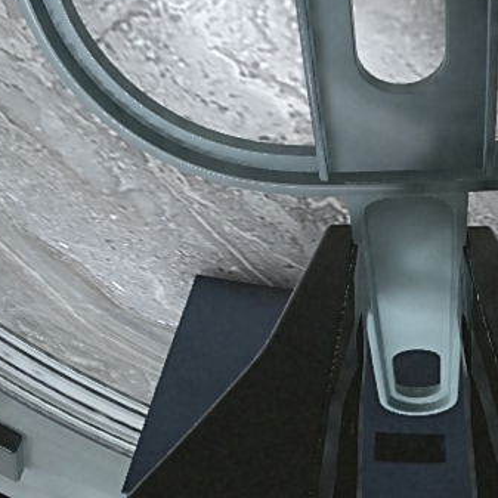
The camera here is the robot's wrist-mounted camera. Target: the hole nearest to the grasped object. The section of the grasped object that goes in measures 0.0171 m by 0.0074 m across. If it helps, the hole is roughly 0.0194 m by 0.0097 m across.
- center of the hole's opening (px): (410, 447)
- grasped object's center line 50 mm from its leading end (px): (409, 285)
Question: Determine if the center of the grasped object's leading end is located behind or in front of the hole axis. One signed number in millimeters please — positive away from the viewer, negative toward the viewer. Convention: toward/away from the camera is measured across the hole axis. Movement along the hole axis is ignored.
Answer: -2
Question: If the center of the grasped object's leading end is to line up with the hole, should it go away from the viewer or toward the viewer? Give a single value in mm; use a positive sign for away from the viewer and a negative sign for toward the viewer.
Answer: 2
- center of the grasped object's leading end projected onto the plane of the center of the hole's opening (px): (408, 453)
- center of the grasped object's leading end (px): (419, 402)
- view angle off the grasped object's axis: 25°
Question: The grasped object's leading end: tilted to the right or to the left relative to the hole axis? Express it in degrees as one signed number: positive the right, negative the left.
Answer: 7
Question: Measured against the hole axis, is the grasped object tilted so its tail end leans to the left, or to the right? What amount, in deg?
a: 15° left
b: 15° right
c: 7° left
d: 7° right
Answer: c
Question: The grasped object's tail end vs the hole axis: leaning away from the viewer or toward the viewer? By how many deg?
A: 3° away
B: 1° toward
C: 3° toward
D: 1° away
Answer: C
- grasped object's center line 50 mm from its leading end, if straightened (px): (446, 279)
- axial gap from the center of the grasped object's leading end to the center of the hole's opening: 34 mm
